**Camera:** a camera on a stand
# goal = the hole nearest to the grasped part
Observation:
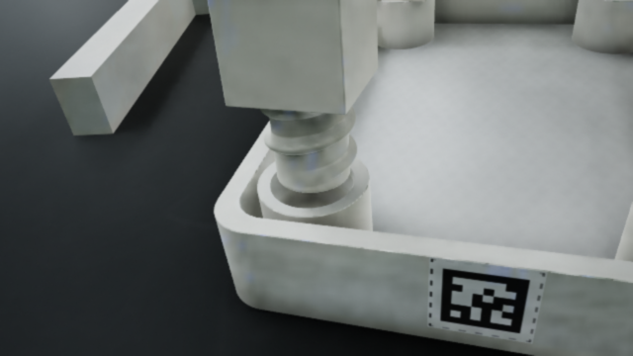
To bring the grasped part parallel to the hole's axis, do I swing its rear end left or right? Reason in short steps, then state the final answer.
Leading end at [314, 175]
30 mm back along its center line: [304, 70]
If it were straight, that would be at [300, 76]
The difference has a component of 4.6 px right
At about 4.09 px/mm, that's 4.6 / 4.09 = 1.1 mm
Its rear end leans asin(1.1 / 30) = 2° that way, so its leading end points left
=> left
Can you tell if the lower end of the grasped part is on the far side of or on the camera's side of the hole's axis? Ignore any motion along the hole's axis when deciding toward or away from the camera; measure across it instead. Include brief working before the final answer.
Leading end at [314, 175], hole at [312, 180]
Gap along the axis ≈ 6.1 mm
Pushed straight in, it lands at [316, 192]
Its miss has a component of 12.4 px towards the camera
Scale that way ≈ 2.13 px/mm
Offset = 12.4 / 2.13 = 5.8 mm
=> camera's side
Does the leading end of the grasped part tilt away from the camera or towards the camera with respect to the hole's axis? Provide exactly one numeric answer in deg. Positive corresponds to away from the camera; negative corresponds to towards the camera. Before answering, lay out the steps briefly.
Leading end at [314, 175]
30 mm back along its center line: [304, 70]
If it were straight, that would be at [300, 76]
The difference has a component of 5.7 px away from the camera
At about 1.81 px/mm, that's 5.7 / 1.81 = 3.1 mm
Its rear end leans asin(3.1 / 30) = 6° that way, so its leading end points towards the camera
=> -6
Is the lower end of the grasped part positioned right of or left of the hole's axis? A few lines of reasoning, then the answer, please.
Leading end at [314, 175], hole at [312, 180]
Gap along the axis ≈ 6.1 mm
Pushed straight in, it lands at [316, 192]
Its miss has a component of 2.6 px right
Scale that way ≈ 3.5 px/mm
Offset = 2.6 / 3.5 = 0.7 mm
=> right
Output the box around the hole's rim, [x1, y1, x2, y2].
[270, 156, 353, 207]
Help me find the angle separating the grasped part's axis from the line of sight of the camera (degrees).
60°
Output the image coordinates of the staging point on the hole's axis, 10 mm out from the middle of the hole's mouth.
[308, 152]
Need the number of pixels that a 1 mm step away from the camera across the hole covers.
2.1
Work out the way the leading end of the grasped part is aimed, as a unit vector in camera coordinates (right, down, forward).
[0.08, 0.86, 0.51]
